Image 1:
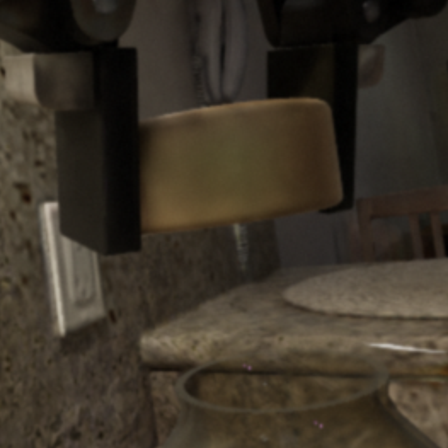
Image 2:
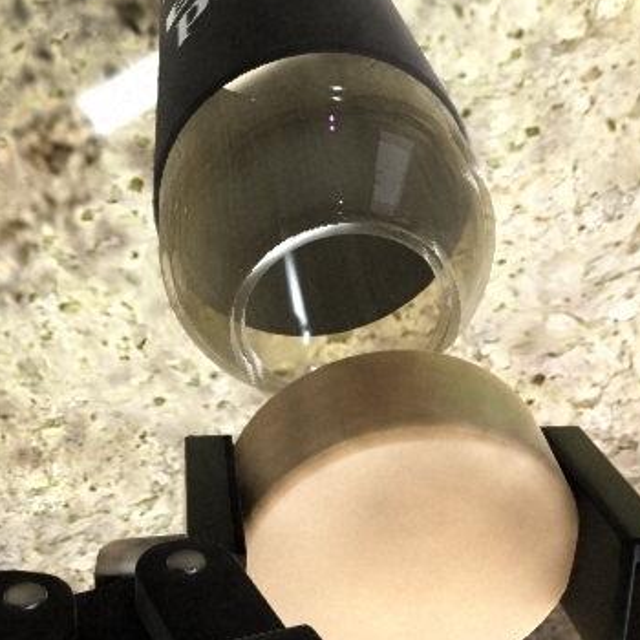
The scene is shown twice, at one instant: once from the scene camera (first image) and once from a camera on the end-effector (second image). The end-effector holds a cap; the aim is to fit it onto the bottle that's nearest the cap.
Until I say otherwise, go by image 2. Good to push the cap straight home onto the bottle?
No. Shift the cap 9 mm towards the camera. Then push it straight on.
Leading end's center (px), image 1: (219, 219)
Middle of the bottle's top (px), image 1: (276, 375)
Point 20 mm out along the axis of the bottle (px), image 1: (261, 274)
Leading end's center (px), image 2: (381, 478)
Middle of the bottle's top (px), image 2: (345, 327)
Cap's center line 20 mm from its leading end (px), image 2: (405, 566)
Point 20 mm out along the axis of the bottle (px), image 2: (361, 392)
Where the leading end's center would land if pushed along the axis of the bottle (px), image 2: (354, 366)
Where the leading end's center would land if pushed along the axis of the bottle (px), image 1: (241, 370)
